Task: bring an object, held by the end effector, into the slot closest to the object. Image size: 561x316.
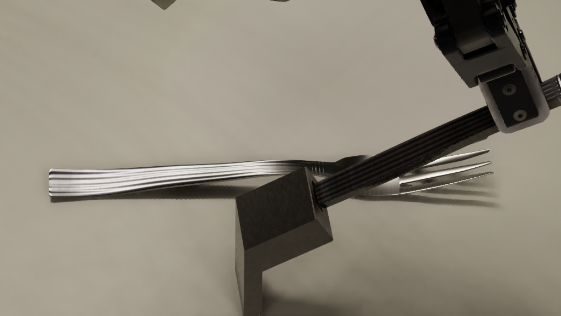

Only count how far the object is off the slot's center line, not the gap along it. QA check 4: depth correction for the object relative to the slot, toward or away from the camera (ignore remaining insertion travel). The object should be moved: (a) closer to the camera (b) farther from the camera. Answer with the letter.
b
